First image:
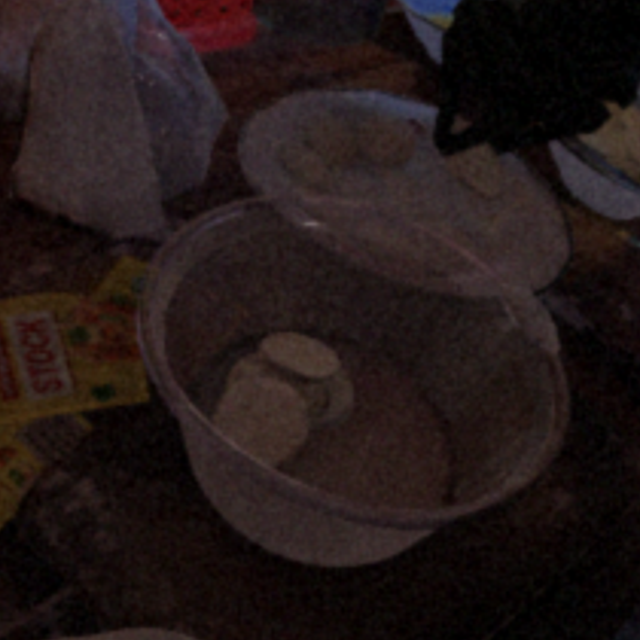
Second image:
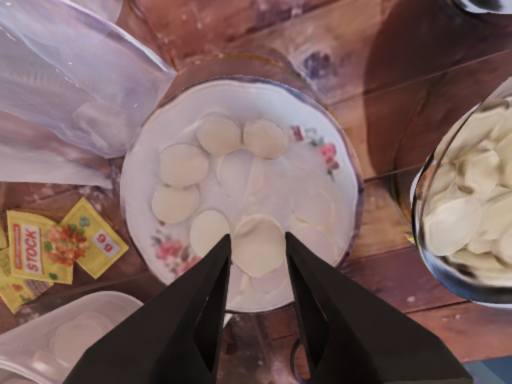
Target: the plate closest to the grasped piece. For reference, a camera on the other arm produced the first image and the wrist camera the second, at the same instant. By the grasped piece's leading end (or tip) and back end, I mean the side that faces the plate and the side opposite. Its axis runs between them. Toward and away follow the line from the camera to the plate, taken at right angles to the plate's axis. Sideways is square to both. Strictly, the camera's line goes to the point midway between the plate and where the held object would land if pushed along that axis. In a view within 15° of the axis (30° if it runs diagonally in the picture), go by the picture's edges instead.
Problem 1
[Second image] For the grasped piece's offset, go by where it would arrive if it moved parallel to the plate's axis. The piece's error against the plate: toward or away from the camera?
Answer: Away
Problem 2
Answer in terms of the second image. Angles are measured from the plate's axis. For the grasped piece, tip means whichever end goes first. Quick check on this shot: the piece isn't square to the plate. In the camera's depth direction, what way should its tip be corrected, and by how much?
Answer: Away from the camera, 19°
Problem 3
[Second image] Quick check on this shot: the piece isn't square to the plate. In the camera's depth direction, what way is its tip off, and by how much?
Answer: Toward the camera, 19°
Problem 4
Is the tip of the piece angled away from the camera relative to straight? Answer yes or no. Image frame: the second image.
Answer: no
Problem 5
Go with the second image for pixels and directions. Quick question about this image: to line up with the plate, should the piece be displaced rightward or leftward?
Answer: It should be displaced leftward.
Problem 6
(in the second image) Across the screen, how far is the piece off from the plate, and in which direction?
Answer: 23.1 mm to the right
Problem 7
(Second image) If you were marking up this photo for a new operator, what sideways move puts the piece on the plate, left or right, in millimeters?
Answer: Left, 23.1 mm
